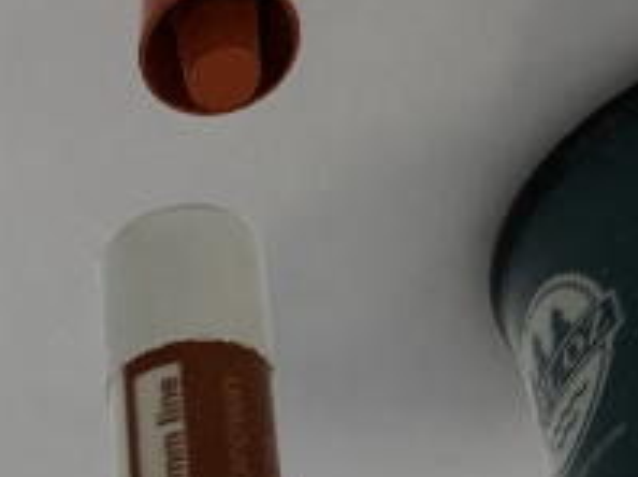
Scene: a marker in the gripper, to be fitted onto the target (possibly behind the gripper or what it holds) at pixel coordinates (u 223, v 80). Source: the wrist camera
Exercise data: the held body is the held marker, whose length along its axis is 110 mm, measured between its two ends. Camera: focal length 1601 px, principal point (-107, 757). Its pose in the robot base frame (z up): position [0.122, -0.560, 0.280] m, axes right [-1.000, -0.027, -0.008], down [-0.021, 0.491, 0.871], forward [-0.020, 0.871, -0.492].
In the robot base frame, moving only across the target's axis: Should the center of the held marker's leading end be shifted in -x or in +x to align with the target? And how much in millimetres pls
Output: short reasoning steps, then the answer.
Move right ≈ 7.2 mm, along [-0.96, -0.29, 0.00]
Move away from the camera ≈ -0.2 mm, along [-0.29, 0.96, 0.00]
x: 7.2 × -0.96 + -0.2 × -0.29 = -6.9 mm
Final answer: -x, 6.9 mm

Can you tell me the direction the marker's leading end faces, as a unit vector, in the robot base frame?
[0.03, -0.17, -0.98]

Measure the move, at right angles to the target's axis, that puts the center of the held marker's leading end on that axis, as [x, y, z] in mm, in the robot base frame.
[-6.9, -2.2, 0.0]

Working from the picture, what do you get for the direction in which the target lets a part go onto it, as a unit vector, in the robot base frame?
[0.00, 0.00, -1.00]

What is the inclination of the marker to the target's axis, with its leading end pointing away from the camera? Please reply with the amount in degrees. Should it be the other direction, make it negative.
-10

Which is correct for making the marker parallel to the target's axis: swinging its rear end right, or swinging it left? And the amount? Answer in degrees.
Right, 1°
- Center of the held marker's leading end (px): (178, 253)
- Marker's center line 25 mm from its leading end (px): (196, 454)
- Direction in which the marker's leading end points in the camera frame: [-0.01, -0.94, 0.34]
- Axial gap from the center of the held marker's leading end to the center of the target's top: 25.9 mm
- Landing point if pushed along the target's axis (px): (161, 95)
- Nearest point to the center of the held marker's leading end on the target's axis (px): (245, 239)
